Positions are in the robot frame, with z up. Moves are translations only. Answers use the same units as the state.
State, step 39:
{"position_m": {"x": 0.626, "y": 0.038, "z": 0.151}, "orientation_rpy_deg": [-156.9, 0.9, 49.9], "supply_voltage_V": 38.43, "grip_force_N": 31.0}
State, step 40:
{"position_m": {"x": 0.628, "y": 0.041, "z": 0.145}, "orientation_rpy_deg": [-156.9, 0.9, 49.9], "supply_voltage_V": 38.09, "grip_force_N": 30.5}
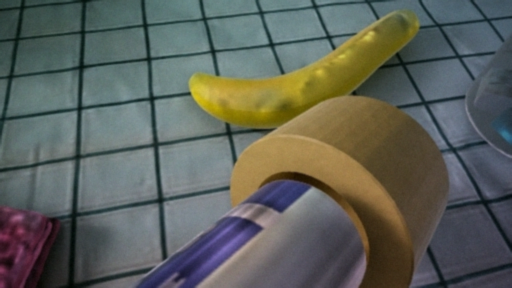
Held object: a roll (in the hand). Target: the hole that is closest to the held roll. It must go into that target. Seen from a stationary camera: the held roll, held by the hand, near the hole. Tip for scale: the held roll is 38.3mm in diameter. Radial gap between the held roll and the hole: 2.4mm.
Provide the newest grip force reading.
30.5 N

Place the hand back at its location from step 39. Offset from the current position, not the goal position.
{"x": -0.002, "y": -0.003, "z": 0.006}
